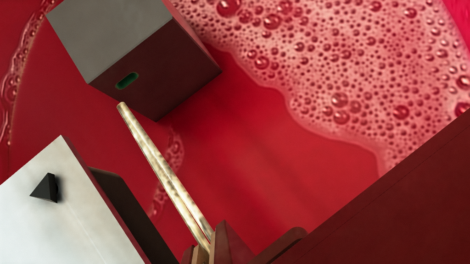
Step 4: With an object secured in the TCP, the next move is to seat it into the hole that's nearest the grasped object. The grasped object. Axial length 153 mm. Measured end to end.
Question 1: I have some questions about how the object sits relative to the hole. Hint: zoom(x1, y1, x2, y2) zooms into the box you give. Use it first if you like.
zoom(50, 70, 160, 180)
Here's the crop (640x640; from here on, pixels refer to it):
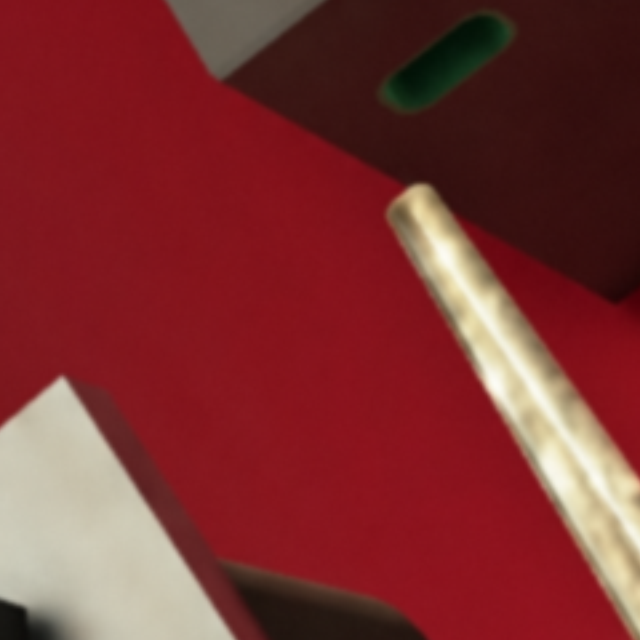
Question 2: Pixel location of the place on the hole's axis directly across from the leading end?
[511, 162]
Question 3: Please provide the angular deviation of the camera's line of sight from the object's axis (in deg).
55.5°
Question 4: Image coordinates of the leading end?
[405, 197]
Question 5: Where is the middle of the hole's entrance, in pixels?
[447, 62]
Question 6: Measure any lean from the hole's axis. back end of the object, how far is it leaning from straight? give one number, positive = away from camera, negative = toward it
-6.8°
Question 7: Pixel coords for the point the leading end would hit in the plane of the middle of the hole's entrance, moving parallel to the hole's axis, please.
[342, 94]
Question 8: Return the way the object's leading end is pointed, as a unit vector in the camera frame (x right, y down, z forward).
[-0.54, -0.72, 0.43]
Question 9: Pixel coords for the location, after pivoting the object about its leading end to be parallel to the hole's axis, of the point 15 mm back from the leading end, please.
[530, 397]
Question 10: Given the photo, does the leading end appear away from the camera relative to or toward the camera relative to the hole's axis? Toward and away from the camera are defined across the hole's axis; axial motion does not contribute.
Toward
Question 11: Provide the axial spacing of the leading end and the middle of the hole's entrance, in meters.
0.0080 m
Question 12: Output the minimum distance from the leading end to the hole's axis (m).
0.0070 m
